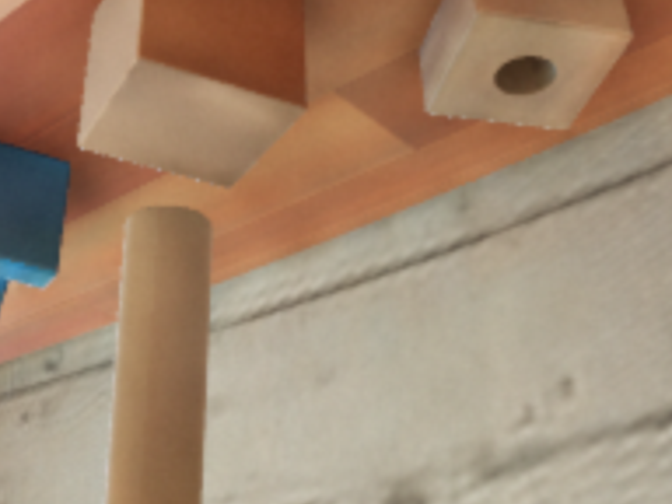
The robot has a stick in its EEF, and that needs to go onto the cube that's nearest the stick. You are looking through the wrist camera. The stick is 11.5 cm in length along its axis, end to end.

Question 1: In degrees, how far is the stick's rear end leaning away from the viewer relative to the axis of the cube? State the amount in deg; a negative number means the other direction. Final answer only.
1.7
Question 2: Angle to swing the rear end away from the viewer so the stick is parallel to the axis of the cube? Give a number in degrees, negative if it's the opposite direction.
-1.7
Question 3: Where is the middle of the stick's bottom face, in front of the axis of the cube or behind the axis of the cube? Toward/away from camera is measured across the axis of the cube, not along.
behind
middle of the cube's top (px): [188, 130]
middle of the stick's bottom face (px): [169, 224]
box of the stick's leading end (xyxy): [125, 204, 212, 243]
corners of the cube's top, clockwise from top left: [137, 56], [309, 110], [230, 191], [75, 148]
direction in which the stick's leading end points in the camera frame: [0.05, -0.86, 0.50]
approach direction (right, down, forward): [0.07, -0.85, 0.53]
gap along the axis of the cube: 6.7 mm
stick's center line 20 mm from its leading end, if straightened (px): [162, 328]
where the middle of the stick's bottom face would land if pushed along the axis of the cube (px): [171, 191]
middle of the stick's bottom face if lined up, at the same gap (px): [186, 165]
